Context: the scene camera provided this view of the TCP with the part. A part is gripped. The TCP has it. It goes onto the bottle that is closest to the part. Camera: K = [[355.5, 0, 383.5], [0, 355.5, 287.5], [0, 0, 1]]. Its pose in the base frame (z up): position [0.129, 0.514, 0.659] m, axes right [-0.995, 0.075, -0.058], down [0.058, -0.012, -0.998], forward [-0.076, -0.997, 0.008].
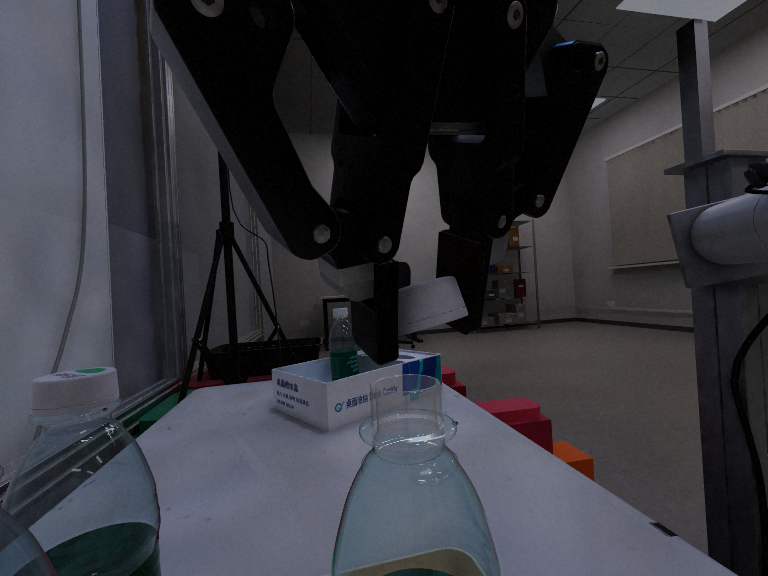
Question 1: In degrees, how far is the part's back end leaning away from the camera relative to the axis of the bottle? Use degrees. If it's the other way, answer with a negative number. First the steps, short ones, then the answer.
If it were straight, the part would be seen about 84° from end-on
It's seen about 88° from end-on
Its back end leans 88 - 84 = 4° away from the camera, so its leading end points towards the camera
Final answer: 4
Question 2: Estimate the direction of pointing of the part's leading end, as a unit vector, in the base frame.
[-0.22, 0.11, -0.97]
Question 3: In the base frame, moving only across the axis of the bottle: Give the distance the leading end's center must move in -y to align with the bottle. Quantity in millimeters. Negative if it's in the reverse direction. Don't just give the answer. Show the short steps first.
Move right ≈ -8.8 mm, along [-0.99, 0.15, 0.00]
Move away from the camera ≈ -5.6 mm, along [-0.15, -0.99, 0.00]
y: -8.8 × 0.15 + -5.6 × -0.99 = 4.2 mm
Final answer: -4.2
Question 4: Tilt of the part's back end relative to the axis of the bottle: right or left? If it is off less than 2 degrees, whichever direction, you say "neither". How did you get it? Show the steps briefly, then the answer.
Leading end at [425, 327]
10 mm back along its center line: [417, 301]
If it were straight, that would be at [424, 300]
The difference has a component of 6.2 px left
At about 2.67 px/mm, that's 6.2 / 2.67 = 2.3 mm
Its back end leans asin(2.3 / 10) = 13° that way, so its leading end points right
Final answer: Left
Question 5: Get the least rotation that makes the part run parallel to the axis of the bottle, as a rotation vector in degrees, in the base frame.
[-6, -12, 0]
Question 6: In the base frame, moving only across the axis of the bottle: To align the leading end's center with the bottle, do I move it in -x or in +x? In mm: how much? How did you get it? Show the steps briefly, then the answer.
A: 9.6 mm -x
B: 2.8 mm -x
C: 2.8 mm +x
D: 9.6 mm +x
Move right ≈ -8.8 mm, along [-0.99, 0.15, 0.00]
Move away from the camera ≈ -5.6 mm, along [-0.15, -0.99, 0.00]
x: -8.8 × -0.99 + -5.6 × -0.15 = 9.6 mm
Final answer: D
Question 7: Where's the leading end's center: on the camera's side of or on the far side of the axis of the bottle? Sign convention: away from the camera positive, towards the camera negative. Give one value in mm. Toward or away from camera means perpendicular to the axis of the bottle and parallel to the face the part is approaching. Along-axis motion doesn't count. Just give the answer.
5.6
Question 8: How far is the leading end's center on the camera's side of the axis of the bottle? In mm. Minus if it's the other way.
-5.6
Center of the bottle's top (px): [404, 382]
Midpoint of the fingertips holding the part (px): [419, 337]
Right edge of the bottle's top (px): [440, 381]
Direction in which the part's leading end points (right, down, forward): [0.28, 0.95, -0.10]
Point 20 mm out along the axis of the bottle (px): [401, 326]
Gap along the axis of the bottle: 18.8 mm
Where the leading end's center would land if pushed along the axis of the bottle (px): [428, 377]
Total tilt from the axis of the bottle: 14 degrees
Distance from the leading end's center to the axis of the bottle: 10.4 mm
